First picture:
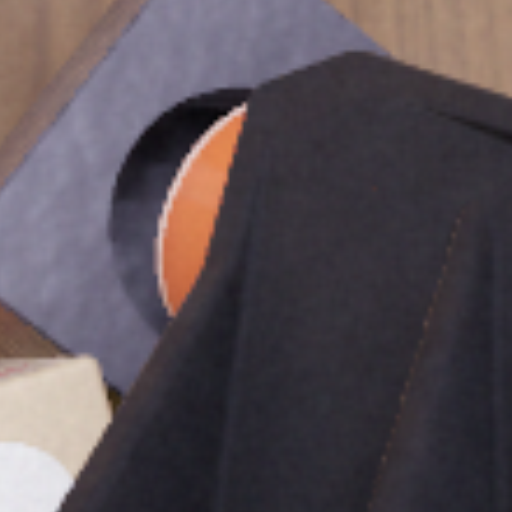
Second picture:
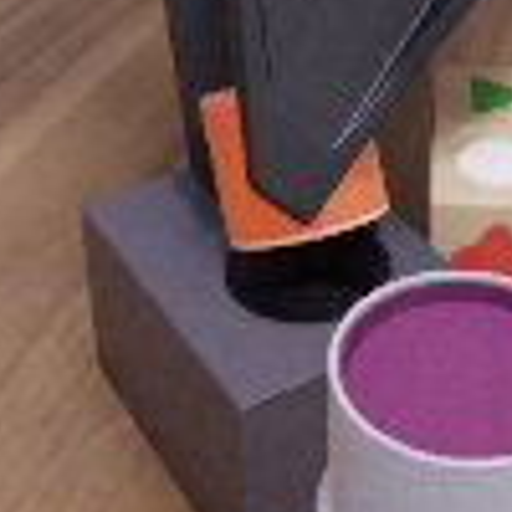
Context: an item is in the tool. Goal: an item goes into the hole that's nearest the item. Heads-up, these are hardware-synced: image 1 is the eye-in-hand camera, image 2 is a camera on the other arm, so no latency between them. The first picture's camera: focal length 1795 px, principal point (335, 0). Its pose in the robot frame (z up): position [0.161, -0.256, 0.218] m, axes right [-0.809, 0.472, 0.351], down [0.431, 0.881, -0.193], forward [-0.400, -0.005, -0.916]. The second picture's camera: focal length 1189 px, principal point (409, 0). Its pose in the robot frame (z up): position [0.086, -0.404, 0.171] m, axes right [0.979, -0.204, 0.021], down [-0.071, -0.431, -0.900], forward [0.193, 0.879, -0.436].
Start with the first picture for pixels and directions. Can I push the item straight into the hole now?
Not yet. Swing the item's tail end 24 deg toward the top of the picture and 17 deg toward the viewer, pivoting on its leading end. Move the item 1 mm toward the top of the picture. Then push it straight in.

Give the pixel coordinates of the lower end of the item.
(269, 227)

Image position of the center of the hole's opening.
(245, 225)

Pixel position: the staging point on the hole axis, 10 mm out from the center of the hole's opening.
(276, 217)

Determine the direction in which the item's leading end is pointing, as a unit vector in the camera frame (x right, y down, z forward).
[-0.64, -0.17, 0.75]

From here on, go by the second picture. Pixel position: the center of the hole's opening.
(308, 267)

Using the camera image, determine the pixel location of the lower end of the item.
(310, 225)

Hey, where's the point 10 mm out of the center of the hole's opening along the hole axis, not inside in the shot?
(307, 219)

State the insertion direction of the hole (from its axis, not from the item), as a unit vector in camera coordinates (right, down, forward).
[-0.02, 0.90, 0.44]

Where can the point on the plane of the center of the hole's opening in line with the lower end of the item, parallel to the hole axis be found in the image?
(310, 264)

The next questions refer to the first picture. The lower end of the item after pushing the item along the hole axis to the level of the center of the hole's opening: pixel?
(244, 233)

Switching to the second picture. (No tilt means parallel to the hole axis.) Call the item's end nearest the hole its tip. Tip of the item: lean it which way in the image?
Left

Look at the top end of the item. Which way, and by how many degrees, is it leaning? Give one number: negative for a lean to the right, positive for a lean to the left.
+11°

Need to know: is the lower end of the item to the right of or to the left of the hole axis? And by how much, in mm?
0 mm

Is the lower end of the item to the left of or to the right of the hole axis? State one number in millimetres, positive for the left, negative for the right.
0
